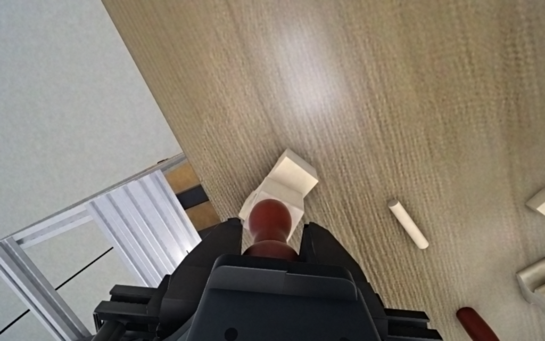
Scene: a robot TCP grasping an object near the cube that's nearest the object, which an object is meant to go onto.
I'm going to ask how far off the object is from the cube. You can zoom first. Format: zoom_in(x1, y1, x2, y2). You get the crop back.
zoom_in(180, 150, 320, 290)
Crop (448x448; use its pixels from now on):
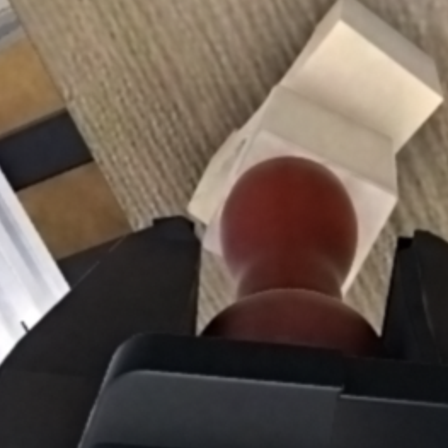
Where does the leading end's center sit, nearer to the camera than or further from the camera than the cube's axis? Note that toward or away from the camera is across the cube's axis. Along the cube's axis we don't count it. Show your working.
Leading end at (288, 212), cube at (298, 225)
Gap along the axis ≈ 3.1 mm
Pushed straight on, it lands at (290, 204)
Its miss has a component of 18.4 px nearer to the camera
Scale that way ≈ 4.64 px/mm
Offset = 18.4 / 4.64 = 4.0 mm
=> Nearer
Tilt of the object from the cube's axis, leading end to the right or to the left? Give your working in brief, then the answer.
Leading end at (288, 212)
30 mm back along its center line: (288, 311)
If it were straight, that would be at (267, 309)
The difference has a component of 21.7 px to the right
At about 6.67 px/mm, that's 21.7 / 6.67 = 3.3 mm
Its tail end leans asin(3.3 / 30) = 6° that way, so its leading end points to the left
=> Left
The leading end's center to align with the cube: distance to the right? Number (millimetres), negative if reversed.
2.3
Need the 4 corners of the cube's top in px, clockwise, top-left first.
(257, 128), (403, 199), (335, 314), (197, 248)
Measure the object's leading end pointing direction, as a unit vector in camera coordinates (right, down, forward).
[-0.01, -0.31, 0.95]
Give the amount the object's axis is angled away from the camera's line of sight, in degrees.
29°
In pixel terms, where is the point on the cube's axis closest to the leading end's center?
(296, 233)
